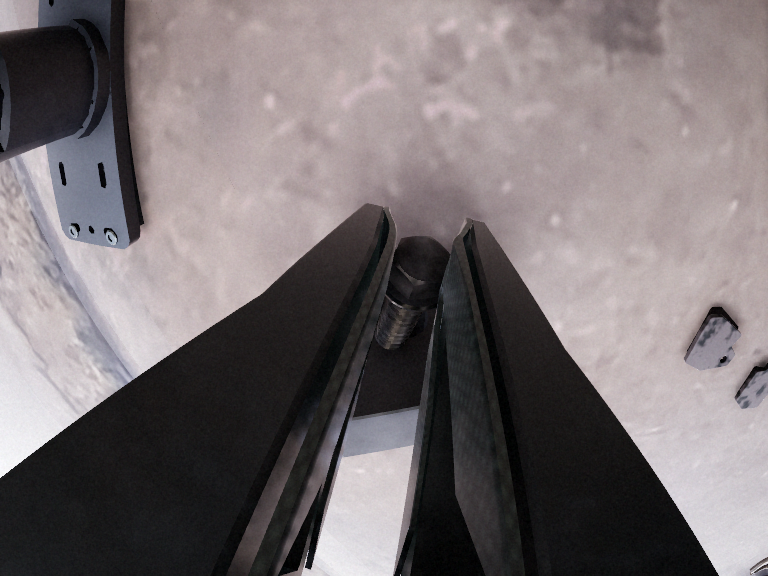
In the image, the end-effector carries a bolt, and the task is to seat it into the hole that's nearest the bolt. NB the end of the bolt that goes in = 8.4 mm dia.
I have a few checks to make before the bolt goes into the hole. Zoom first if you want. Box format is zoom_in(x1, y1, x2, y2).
zoom_in(240, 240, 460, 460)
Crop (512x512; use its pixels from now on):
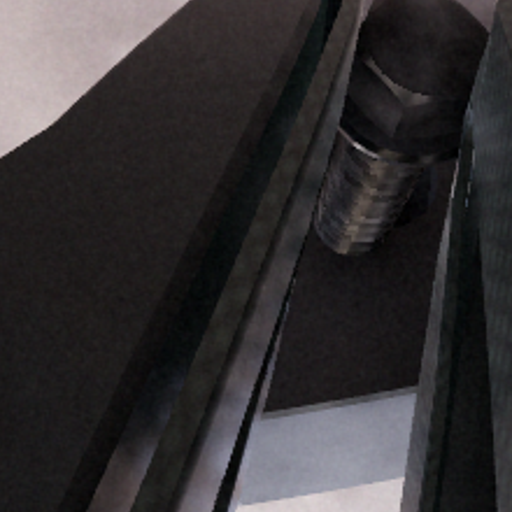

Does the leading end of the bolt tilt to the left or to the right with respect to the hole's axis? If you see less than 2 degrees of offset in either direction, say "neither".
Left

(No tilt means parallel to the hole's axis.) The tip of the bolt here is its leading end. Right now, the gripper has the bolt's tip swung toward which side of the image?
Left

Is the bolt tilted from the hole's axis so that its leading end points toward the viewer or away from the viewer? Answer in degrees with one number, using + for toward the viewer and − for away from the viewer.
-11

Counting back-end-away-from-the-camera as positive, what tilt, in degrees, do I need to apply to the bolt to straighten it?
11 degrees

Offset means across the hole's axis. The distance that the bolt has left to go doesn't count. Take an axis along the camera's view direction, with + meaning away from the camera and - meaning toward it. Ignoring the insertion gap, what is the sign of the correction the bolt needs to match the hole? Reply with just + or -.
+
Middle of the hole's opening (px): [377, 179]
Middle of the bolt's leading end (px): [352, 220]
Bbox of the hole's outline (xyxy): [315, 132, 438, 230]
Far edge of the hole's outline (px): [377, 132]
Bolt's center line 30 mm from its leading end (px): [415, 70]
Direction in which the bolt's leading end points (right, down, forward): [-0.15, 0.50, 0.85]
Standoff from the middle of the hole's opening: 1.7 mm
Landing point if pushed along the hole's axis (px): [352, 229]
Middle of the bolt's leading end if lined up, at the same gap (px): [377, 170]
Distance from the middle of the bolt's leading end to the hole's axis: 7.4 mm
